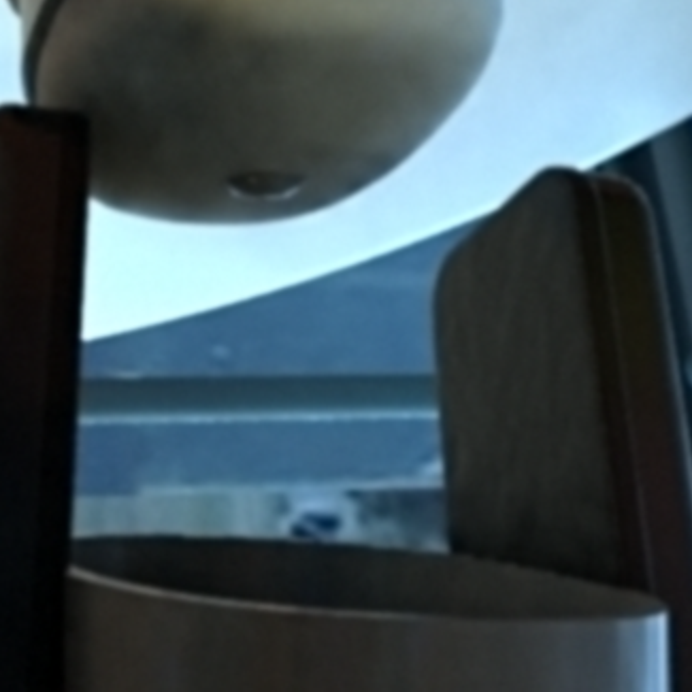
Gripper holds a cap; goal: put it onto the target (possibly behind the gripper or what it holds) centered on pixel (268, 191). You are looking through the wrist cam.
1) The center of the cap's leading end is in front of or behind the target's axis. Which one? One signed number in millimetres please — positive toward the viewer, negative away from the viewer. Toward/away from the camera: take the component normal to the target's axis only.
-1.7
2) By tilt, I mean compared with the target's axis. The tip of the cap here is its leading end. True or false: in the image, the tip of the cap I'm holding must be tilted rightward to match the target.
False
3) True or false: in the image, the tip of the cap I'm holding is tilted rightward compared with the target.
True
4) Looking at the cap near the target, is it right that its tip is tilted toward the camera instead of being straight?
Yes
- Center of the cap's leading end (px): [314, 567]
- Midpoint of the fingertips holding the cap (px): [284, 188]
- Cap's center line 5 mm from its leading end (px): [311, 661]
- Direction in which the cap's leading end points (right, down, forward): [0.05, -0.97, 0.24]
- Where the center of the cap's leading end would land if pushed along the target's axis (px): [279, 199]
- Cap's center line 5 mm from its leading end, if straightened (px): [324, 662]
